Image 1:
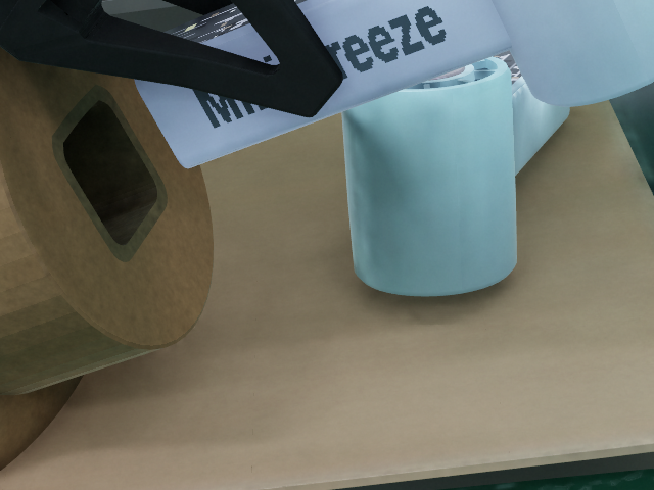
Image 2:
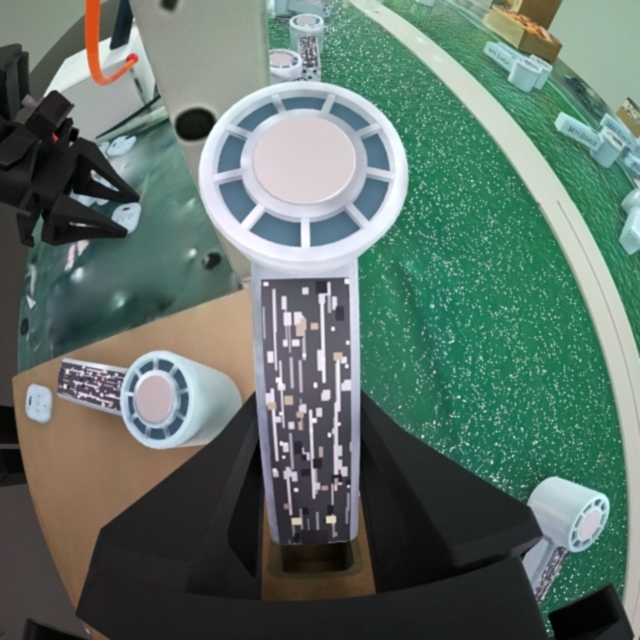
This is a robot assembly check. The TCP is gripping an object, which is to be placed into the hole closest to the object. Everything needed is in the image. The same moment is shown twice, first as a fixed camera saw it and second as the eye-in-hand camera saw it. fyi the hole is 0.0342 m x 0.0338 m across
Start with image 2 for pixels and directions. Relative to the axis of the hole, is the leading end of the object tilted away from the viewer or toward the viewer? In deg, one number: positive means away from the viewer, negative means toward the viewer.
-0.7
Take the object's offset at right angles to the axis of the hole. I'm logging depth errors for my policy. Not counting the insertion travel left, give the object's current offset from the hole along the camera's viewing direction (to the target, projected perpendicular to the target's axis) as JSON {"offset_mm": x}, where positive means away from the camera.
{"offset_mm": -12.1}
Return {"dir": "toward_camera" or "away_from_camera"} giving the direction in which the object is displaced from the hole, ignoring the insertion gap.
{"dir": "toward_camera"}
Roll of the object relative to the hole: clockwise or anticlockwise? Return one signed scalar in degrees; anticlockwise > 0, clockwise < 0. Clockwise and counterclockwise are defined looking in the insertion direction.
0.6
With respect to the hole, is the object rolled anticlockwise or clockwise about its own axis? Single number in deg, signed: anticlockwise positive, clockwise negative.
0.6
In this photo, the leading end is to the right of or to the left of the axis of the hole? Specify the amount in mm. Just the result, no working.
0.2 mm left
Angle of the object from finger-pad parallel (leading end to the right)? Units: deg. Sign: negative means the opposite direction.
0.0
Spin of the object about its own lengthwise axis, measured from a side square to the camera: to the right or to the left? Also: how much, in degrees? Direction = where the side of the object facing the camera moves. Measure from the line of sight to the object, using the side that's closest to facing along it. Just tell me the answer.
0.9° right
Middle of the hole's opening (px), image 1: (111, 171)
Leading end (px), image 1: (175, 99)
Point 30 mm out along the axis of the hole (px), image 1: (201, 136)
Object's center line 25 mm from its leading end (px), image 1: (255, 68)
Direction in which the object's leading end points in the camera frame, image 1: [-0.86, 0.29, 0.41]
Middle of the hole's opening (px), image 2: (314, 547)
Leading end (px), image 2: (313, 519)
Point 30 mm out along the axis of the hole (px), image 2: (313, 498)
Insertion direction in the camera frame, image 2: [0.01, 1.00, 0.05]
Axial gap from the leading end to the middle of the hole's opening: 28.4 mm
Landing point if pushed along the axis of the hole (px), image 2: (314, 565)
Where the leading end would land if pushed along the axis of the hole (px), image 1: (89, 133)
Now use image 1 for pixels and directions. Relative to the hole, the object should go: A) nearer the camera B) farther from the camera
B
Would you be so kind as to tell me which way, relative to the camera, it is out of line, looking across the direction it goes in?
Toward the camera
